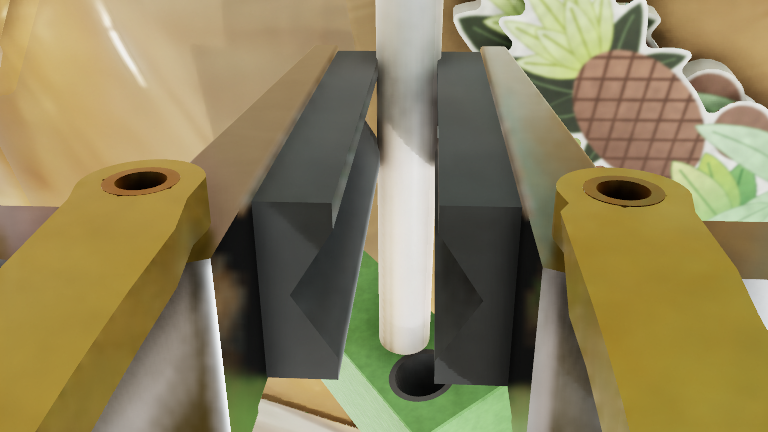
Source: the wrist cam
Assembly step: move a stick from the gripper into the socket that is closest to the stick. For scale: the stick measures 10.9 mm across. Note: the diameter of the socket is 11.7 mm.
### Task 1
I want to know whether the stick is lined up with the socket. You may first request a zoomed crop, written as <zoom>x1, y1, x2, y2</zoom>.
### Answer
<zoom>210, 112, 530, 432</zoom>
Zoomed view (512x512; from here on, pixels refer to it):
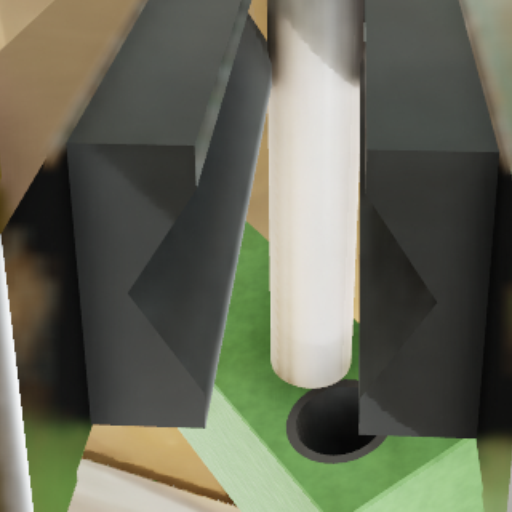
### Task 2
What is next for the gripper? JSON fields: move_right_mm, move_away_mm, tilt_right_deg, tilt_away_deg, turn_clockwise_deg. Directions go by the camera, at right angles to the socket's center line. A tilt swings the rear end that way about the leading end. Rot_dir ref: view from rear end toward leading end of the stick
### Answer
{"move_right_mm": 1.7, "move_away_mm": -10.0, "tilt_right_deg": -12, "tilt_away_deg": 1, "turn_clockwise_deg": 0}
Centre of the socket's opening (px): [339, 419]
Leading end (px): [310, 363]
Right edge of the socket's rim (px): [382, 408]
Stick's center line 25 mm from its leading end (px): [313, 217]
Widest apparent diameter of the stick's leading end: 80 px
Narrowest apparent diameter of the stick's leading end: 56 px
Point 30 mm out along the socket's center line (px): [293, 245]
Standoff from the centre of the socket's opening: 1.6 mm
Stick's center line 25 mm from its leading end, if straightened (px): [272, 222]
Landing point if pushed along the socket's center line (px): [313, 371]
